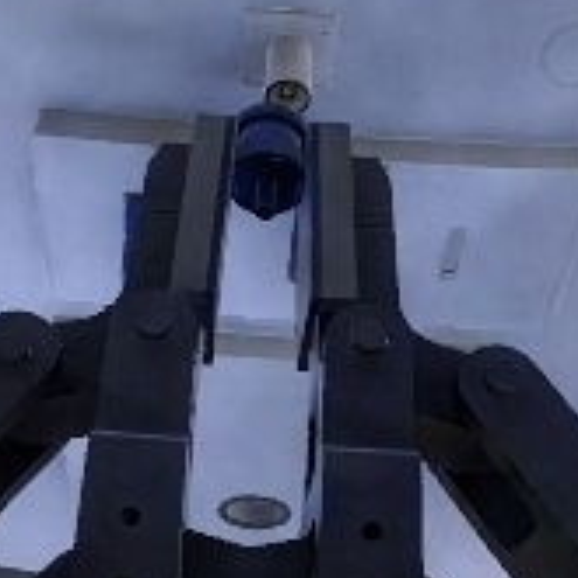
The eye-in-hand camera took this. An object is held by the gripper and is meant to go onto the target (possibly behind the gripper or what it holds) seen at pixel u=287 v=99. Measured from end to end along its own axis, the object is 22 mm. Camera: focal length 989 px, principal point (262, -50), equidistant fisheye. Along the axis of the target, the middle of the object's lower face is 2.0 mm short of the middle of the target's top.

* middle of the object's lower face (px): (269, 135)
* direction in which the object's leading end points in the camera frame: [0.04, -0.40, 0.91]
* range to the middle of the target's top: 17.7 cm
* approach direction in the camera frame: [0.05, -0.47, 0.88]
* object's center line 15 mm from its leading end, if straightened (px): (266, 190)
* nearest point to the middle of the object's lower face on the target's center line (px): (287, 106)
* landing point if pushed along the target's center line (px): (270, 128)

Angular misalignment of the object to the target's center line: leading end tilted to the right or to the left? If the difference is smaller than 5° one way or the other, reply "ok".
ok

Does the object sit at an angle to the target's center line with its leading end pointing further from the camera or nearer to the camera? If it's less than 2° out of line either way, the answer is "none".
further

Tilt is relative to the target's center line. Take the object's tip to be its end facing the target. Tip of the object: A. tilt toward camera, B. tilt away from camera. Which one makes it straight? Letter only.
A

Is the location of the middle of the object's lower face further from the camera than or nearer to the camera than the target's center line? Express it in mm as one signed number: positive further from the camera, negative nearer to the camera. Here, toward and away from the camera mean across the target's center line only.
6.7

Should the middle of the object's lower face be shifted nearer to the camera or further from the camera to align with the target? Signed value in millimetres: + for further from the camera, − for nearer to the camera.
-6.7
